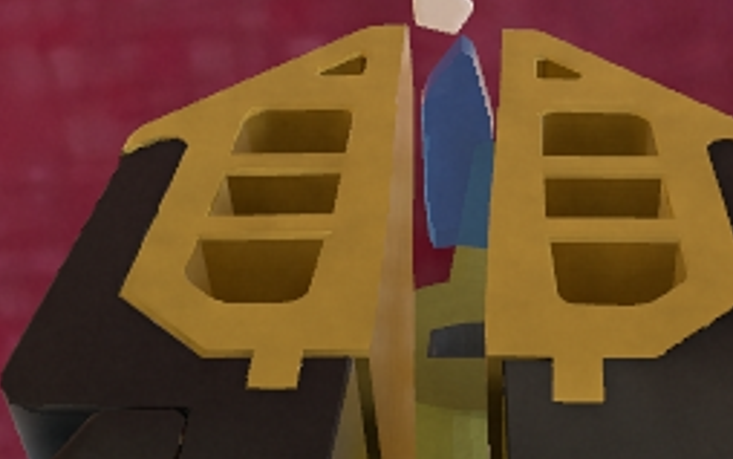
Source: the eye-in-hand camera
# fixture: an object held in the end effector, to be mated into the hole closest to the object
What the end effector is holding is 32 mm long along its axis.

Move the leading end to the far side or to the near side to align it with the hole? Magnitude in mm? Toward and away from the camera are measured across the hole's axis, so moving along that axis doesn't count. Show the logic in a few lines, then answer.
Leading end at (463, 240), hole at (484, 339)
Gap along the axis ≈ 17.2 mm
Pushed straight in, it lands at (466, 368)
Its miss has a component of 28.8 px to the near side
Scale that way ≈ 4.08 px/mm
Offset = 28.8 / 4.08 = 7.1 mm
Final answer: 7.1 mm to the far side
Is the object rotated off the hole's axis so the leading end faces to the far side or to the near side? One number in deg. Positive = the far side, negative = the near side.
23
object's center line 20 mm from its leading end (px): (459, 121)
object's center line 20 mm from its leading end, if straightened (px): (459, 85)
